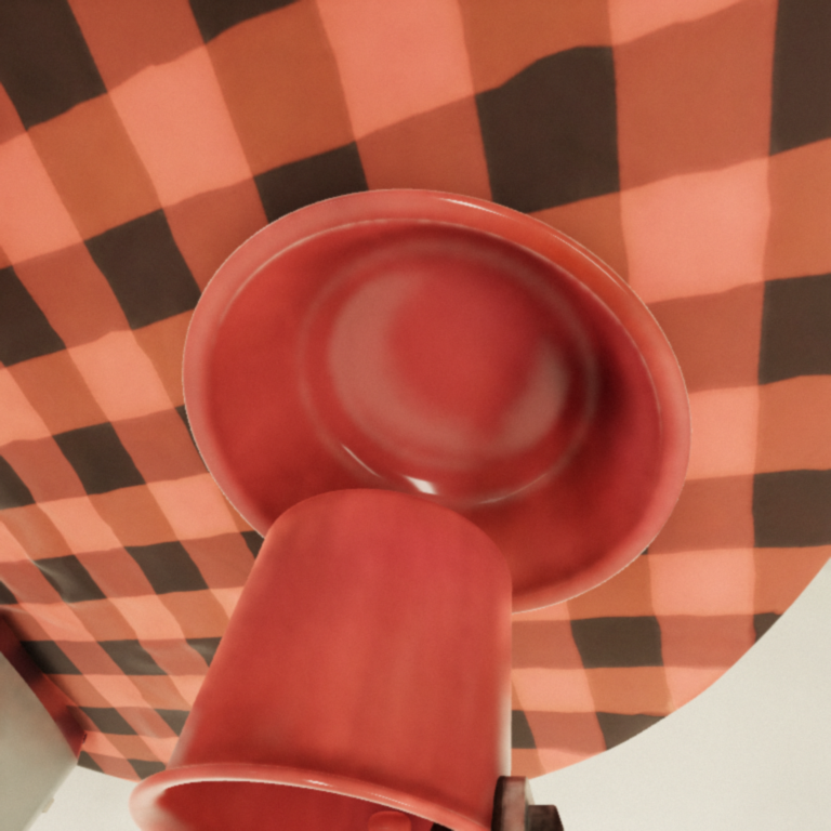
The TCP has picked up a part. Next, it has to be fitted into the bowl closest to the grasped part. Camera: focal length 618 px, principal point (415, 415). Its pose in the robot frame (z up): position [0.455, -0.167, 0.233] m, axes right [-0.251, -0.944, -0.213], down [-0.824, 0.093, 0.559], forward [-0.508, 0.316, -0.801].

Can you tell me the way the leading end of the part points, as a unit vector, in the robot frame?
[0.11, 0.05, -0.99]
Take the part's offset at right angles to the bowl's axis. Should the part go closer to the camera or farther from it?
Closer
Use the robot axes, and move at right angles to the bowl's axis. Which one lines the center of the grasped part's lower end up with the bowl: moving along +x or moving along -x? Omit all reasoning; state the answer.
+x
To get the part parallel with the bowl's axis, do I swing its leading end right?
yes
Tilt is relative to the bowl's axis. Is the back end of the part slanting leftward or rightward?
It slants rightward.
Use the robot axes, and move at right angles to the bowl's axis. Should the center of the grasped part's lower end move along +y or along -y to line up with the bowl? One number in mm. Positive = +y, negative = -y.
-13.3
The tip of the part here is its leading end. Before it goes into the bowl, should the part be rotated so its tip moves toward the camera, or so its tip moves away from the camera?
It should be rotated so its tip moves away from the camera.
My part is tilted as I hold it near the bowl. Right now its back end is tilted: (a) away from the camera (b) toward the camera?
a
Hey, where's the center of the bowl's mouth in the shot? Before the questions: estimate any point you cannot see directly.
(417, 452)
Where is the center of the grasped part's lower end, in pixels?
(387, 568)
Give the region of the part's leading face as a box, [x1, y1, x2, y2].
[271, 485, 507, 635]
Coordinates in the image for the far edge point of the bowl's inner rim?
(370, 593)
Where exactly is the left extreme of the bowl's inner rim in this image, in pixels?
(194, 376)
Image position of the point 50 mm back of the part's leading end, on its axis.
(354, 725)
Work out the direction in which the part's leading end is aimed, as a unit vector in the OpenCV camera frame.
[0.14, -0.64, 0.76]
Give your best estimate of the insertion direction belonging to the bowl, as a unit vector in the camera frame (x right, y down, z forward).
[0.21, -0.56, 0.80]
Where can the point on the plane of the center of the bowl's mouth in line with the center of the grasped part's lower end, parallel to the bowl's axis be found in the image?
(402, 521)
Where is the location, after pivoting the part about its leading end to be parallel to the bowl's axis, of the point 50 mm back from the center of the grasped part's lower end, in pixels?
(339, 714)
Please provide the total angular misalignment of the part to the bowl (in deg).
6.7 deg
